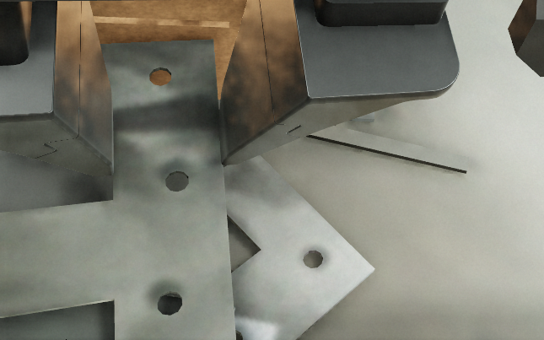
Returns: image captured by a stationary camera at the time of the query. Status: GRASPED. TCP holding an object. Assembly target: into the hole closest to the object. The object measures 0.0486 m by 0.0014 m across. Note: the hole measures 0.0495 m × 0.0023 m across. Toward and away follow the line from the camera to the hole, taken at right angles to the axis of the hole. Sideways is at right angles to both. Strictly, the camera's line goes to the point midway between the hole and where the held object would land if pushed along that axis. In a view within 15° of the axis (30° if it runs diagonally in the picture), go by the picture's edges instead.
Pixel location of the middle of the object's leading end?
x=107, y=44
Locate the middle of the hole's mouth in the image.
x=124, y=20
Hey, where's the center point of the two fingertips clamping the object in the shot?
x=162, y=155
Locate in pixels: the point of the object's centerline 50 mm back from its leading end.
x=109, y=245
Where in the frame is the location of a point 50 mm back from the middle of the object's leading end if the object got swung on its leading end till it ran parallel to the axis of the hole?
x=83, y=229
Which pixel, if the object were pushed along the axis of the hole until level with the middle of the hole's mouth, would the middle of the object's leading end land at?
x=110, y=25
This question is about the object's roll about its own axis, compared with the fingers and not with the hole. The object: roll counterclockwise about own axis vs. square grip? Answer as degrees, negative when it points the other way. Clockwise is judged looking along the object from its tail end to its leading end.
1
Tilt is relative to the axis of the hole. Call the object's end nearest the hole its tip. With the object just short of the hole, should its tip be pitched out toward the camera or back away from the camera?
Back away from the camera
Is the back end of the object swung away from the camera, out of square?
Yes
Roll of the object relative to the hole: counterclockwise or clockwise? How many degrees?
counterclockwise, 1°
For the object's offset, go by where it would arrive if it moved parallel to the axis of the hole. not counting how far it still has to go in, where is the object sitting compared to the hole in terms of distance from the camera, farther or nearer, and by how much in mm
farther, 2.3 mm
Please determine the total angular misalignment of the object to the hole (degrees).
12°
